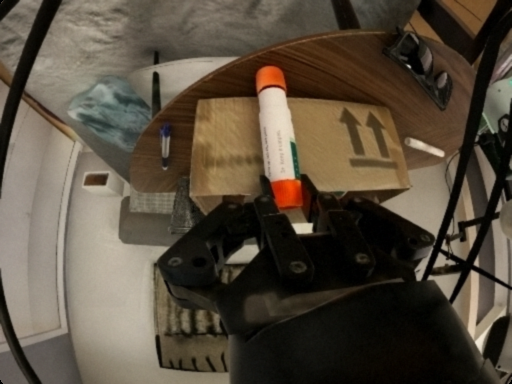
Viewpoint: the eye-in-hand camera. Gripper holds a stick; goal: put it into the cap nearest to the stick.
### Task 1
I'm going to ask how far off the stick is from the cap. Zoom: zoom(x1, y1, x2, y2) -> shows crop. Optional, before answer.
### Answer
zoom(240, 60, 370, 190)
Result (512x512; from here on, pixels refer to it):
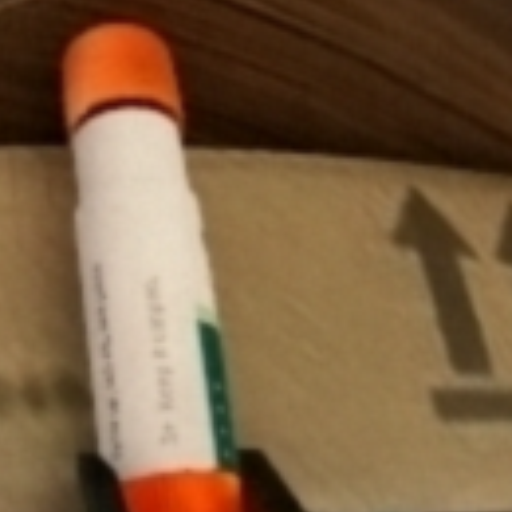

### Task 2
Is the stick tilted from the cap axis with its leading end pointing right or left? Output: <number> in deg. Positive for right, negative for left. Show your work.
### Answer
Leading end at (126, 139)
50 mm back along its center line: (154, 342)
If it were straight, that would be at (149, 331)
The difference has a component of 3.5 px right
At about 5.06 px/mm, that's 3.5 / 5.06 = 0.7 mm
Its back end leans asin(0.7 / 50) = 1° that way, so its leading end points left
Final answer: -1

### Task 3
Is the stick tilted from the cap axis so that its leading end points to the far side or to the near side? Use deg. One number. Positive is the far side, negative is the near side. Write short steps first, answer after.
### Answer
Leading end at (126, 139)
50 mm back along its center line: (154, 342)
If it were straight, that would be at (149, 331)
The difference has a component of 12.5 px to the far side
At about 2.38 px/mm, that's 12.5 / 2.38 = 5.3 mm
Its back end leans asin(5.3 / 50) = 6° that way, so its leading end points to the near side
Final answer: -6

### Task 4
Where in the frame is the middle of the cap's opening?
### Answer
(126, 134)

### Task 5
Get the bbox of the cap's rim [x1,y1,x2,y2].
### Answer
[73, 98, 179, 167]

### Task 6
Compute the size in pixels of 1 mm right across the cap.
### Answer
4.5

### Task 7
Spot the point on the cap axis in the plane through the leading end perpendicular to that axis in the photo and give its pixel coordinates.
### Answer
(127, 140)

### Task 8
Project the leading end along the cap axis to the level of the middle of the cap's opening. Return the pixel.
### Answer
(125, 133)
